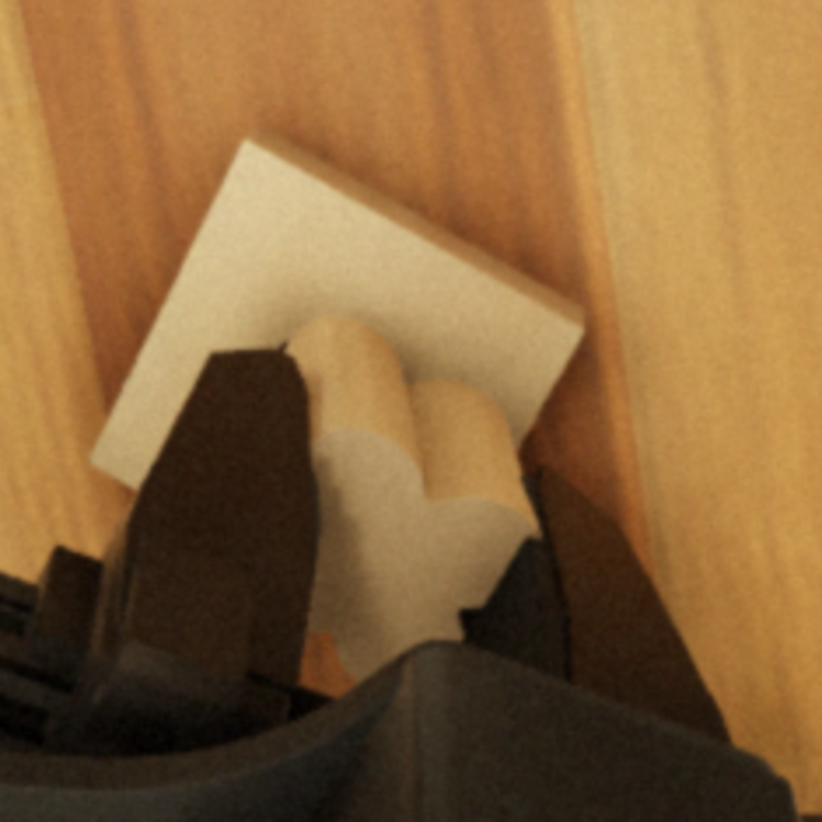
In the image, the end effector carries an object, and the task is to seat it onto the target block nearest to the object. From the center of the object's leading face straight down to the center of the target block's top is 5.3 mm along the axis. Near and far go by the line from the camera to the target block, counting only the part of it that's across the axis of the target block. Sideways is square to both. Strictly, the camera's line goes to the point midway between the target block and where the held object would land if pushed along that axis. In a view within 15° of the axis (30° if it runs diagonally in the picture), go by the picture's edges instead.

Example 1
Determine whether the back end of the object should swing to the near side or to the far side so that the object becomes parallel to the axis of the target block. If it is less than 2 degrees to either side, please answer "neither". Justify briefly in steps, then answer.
Leading end at (360, 443)
20 mm back along its center line: (374, 536)
If it were straight, that would be at (333, 506)
The difference has a component of 12.5 px to the far side
At about 9.32 px/mm, that's 12.5 / 9.32 = 1.3 mm
Its back end leans asin(1.3 / 20) = 4° that way, so its leading end points to the near side
So: Near side
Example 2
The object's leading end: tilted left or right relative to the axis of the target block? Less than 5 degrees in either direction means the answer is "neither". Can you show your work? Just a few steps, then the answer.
Leading end at (360, 443)
20 mm back along its center line: (374, 536)
If it were straight, that would be at (333, 506)
The difference has a component of 49.6 px right
At about 10.06 px/mm, that's 49.6 / 10.06 = 4.9 mm
Its back end leans asin(4.9 / 20) = 14° that way, so its leading end points left
So: Left
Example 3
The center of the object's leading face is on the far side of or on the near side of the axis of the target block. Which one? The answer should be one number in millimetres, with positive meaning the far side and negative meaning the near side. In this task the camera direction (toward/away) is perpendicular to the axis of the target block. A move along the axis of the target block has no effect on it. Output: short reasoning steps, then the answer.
Leading end at (360, 443), target block at (327, 401)
Gap along the axis ≈ 5.3 mm
Pushed straight on, it lands at (366, 429)
Its miss has a component of 8.5 px to the far side
Scale that way ≈ 8.43 px/mm
Offset = 8.5 / 8.43 = 1.0 mm
So: 1.0
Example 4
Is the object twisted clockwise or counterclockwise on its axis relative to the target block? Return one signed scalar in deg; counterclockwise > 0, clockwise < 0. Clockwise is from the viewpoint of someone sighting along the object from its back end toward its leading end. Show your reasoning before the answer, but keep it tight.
Across its leading end, its midline runs from (257, 386) to (460, 499)
Matched to the target block, that would run from (250, 397) to (467, 488)
So it's rolled about 7° clockwise
So: -7
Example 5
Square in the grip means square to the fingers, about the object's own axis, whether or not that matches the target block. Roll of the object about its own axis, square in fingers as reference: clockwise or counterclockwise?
Clockwise
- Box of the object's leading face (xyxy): [197, 296, 525, 580]
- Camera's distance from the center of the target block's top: 20.9 cm
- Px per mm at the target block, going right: 8.9
